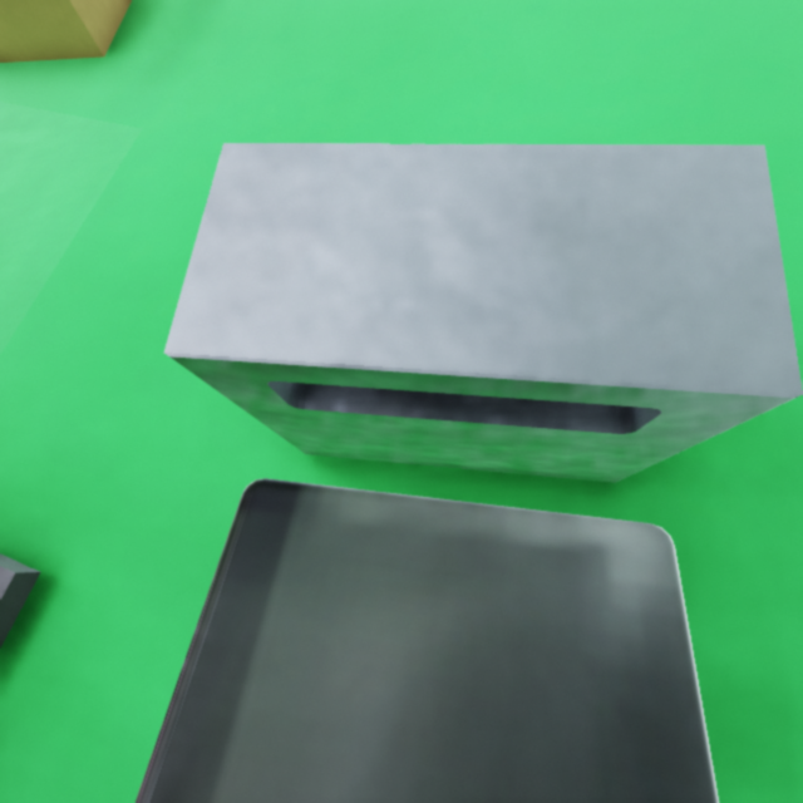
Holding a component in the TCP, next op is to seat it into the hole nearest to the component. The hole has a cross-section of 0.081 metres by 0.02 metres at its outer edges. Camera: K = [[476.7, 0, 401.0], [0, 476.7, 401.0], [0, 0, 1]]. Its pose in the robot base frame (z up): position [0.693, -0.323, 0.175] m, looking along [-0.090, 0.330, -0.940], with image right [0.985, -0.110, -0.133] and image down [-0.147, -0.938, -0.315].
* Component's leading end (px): (447, 512)
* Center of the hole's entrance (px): (453, 408)
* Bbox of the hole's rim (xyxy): [262, 380, 667, 435]
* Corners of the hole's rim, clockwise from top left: (262, 380), (667, 409), (630, 435), (292, 408)
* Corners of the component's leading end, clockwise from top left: (250, 472), (670, 521), (634, 550), (274, 505)
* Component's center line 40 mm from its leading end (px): (424, 760)
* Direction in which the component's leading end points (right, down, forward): [0.14, -0.83, 0.55]
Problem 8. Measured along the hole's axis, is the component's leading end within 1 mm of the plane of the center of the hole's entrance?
No
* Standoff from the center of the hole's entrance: 0.0228 m
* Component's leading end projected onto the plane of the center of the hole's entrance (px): (456, 404)
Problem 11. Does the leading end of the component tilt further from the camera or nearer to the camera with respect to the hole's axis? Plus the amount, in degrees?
Further, 16°
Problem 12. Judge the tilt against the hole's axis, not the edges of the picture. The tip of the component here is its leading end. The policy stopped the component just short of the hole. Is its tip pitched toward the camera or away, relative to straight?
Its tip is pitched away from the camera.
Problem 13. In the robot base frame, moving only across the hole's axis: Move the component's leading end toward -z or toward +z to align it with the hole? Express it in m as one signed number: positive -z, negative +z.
0.0034
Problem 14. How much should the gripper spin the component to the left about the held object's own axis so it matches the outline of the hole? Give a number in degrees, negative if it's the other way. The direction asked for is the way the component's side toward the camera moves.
1
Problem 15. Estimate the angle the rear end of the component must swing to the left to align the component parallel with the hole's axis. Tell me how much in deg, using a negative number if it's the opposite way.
-1
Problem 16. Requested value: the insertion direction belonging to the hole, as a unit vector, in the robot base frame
[0.22, 0.98, 0.00]
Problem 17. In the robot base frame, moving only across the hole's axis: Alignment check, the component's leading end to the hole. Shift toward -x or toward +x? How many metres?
-x, 0.0006 m
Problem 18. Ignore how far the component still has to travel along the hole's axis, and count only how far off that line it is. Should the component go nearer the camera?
No
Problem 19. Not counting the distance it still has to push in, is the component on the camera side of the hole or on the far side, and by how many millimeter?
On the camera side, 3.4 mm.
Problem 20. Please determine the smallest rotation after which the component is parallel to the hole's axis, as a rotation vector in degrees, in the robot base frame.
[15, -3, 0]
